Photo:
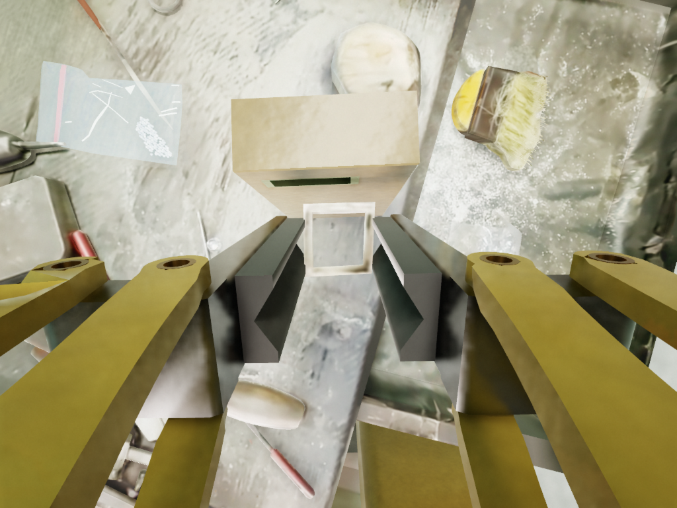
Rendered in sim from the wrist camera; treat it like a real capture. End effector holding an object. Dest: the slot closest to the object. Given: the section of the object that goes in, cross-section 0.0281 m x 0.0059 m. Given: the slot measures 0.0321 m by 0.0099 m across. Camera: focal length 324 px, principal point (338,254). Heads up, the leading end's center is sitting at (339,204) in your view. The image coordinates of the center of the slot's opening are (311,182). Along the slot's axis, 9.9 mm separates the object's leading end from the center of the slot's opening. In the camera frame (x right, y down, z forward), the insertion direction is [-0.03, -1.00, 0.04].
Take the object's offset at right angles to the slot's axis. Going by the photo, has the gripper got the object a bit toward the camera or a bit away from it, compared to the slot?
A bit toward the camera, 3.4 mm.
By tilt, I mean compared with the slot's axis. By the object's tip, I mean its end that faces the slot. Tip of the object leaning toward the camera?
Yes
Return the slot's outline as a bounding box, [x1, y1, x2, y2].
[269, 177, 350, 186]
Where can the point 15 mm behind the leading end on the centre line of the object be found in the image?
(340,241)
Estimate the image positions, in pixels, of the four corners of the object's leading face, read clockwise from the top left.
(303,203), (375,201), (373,204), (304,206)
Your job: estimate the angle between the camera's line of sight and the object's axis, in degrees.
81.0
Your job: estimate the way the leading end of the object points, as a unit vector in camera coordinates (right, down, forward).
[-0.03, -1.00, 0.00]
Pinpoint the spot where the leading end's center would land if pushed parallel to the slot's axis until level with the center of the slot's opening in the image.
(338,179)
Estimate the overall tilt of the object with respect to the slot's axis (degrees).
1.8
